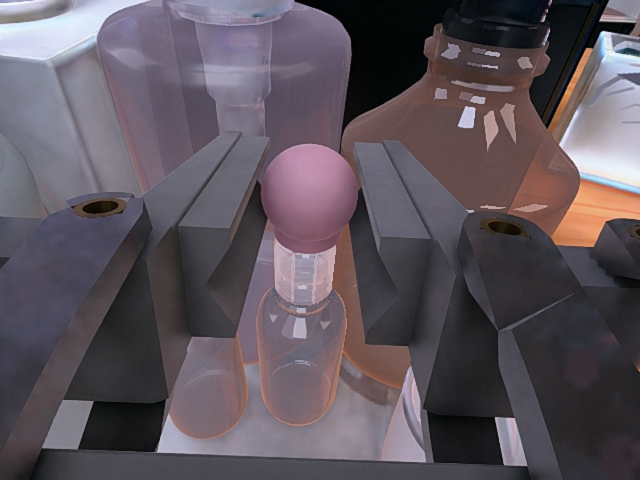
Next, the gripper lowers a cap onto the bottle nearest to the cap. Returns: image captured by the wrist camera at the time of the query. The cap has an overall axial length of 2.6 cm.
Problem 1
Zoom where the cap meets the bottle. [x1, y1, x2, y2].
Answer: [220, 120, 390, 290]
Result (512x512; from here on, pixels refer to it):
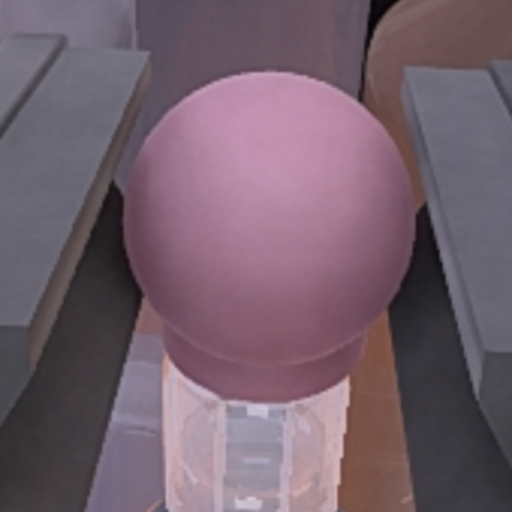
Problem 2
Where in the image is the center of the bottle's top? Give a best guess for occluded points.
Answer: (258, 347)
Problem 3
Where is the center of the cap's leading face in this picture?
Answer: (264, 333)
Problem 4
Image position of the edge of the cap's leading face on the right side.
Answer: (365, 338)
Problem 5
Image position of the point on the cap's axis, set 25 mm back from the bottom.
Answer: (276, 99)
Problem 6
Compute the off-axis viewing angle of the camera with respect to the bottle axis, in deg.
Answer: 48 degrees
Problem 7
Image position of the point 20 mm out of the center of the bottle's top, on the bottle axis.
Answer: (266, 170)
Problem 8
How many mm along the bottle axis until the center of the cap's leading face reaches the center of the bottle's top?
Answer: 1.7 mm
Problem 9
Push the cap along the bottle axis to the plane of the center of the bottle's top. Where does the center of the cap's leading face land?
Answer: (263, 347)
